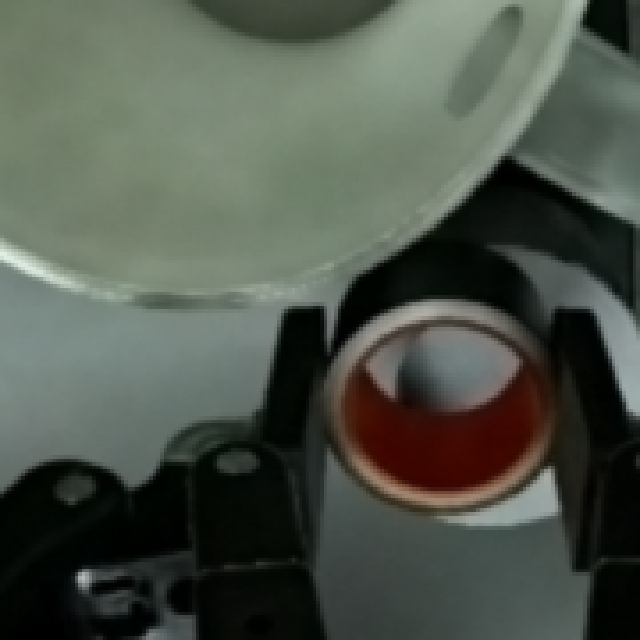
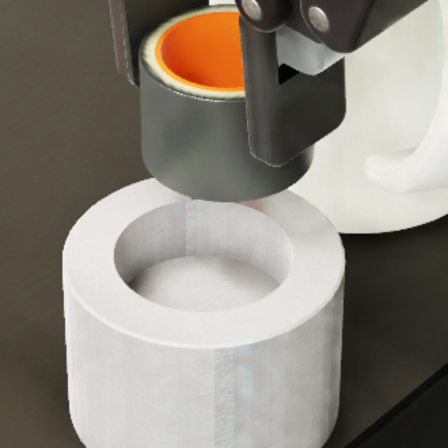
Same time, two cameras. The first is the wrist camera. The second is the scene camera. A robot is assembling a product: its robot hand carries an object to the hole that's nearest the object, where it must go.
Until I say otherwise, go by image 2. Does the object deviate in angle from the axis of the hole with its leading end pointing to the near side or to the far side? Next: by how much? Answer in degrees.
0°
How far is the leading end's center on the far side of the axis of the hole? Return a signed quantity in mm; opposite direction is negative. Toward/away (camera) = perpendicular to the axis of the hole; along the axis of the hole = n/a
18.9
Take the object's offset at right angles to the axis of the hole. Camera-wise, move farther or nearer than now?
Nearer
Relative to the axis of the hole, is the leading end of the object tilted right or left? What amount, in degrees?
0°
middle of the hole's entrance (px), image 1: (496, 396)
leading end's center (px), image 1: (442, 340)
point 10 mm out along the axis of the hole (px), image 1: (500, 422)
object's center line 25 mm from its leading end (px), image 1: (444, 411)
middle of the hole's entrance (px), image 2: (203, 254)
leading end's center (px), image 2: (228, 151)
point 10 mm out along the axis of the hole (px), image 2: (203, 215)
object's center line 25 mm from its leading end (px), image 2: (227, 51)
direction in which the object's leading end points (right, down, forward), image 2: [0.02, 0.80, 0.60]
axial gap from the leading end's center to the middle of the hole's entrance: 12.3 mm
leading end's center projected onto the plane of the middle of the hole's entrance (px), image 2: (227, 198)
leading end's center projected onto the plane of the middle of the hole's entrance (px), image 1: (441, 311)
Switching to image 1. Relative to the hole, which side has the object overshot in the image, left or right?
Left
